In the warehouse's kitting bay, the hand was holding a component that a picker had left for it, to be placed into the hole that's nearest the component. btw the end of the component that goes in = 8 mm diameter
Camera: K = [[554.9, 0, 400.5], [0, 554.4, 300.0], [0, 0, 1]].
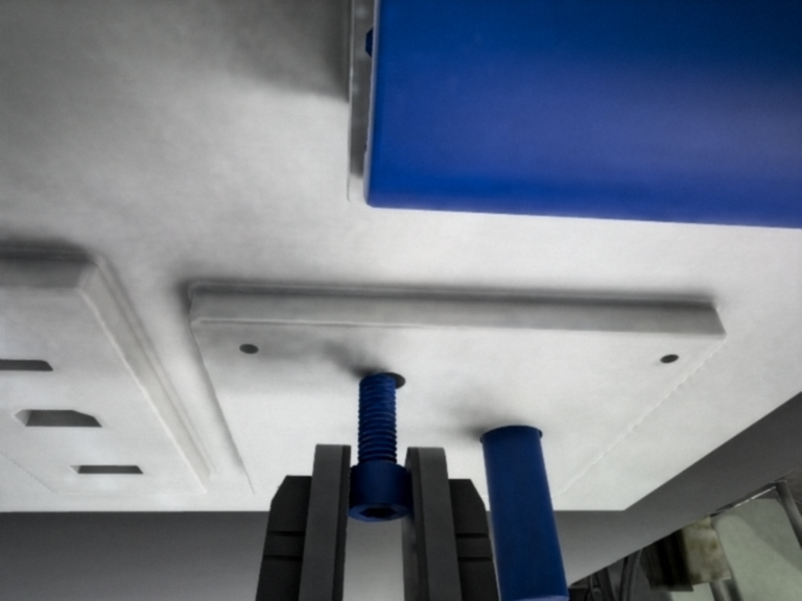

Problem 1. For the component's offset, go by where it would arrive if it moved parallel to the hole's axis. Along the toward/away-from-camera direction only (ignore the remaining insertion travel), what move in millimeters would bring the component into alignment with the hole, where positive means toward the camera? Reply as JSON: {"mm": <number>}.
{"mm": -3.0}

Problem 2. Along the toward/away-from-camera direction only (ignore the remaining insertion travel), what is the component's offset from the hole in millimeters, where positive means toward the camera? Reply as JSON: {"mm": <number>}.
{"mm": 3.0}
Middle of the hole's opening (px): (385, 382)
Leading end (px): (377, 382)
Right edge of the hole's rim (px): (405, 381)
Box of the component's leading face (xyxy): [358, 373, 395, 391]
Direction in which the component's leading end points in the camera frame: [-0.03, -0.80, 0.59]
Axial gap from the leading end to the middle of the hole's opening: 1.6 mm
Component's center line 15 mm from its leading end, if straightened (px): (377, 447)
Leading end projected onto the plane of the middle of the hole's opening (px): (377, 376)
